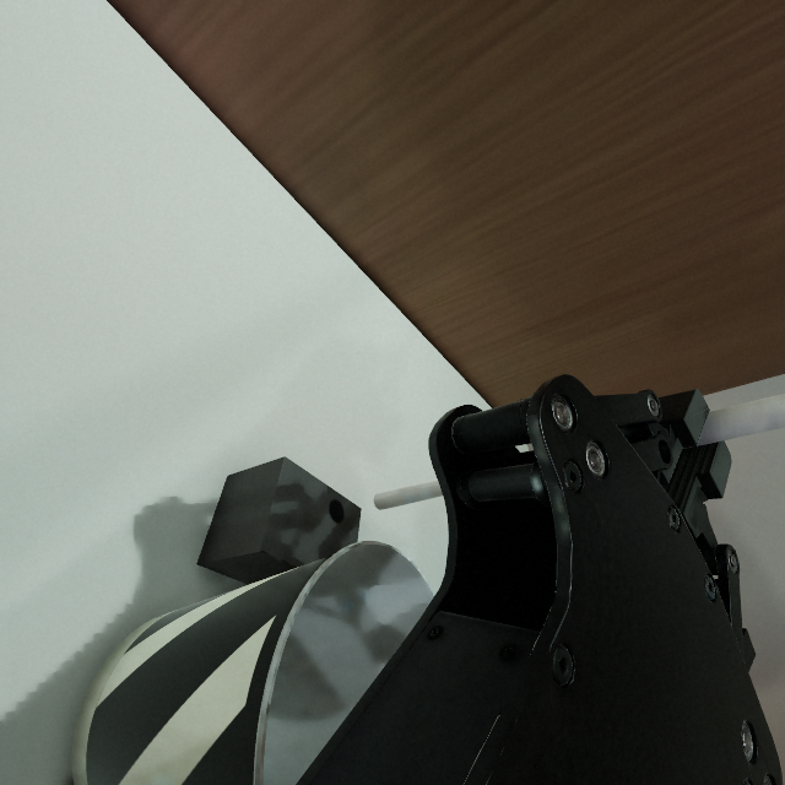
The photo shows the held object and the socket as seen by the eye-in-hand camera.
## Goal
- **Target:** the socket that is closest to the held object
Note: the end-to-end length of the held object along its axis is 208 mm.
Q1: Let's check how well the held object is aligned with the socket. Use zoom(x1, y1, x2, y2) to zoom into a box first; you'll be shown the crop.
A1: zoom(310, 430, 460, 580)
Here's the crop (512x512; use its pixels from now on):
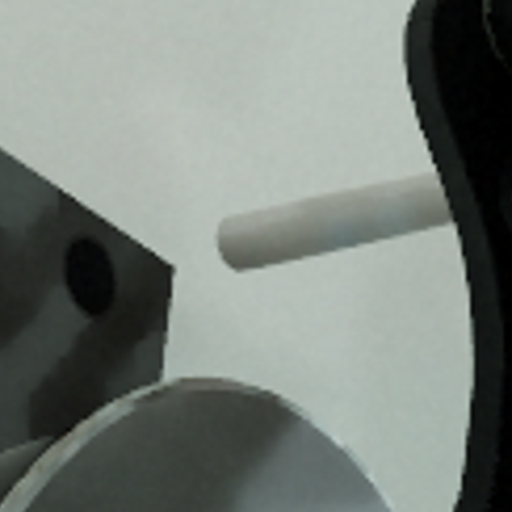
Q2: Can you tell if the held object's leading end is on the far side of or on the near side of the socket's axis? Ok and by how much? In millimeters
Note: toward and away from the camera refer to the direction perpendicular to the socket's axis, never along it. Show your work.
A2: Leading end at [236, 243], socket at [89, 276]
Gap along the axis ≈ 21.4 mm
Pushed straight in, it lands at [113, 272]
Its miss has a component of 23.9 px to the far side
Scale that way ≈ 4.38 px/mm
Offset = 23.9 / 4.38 = 5.5 mm
Answer: 5.5 mm to the far side
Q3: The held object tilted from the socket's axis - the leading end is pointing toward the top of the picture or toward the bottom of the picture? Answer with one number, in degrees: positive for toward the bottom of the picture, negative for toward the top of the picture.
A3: 0
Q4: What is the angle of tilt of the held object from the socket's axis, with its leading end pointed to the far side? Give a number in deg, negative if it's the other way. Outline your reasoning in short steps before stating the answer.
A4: If it were straight, the held object would be seen about 57° from end-on
It's seen about 43° from end-on
Its rear end leans 57 - 43 = 14° to the near side, so its leading end points to the far side
Answer: 14
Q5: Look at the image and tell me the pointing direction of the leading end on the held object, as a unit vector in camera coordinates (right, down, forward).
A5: [-0.68, 0.31, 0.66]
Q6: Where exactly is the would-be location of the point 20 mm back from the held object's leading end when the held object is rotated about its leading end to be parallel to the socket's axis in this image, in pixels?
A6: [363, 213]
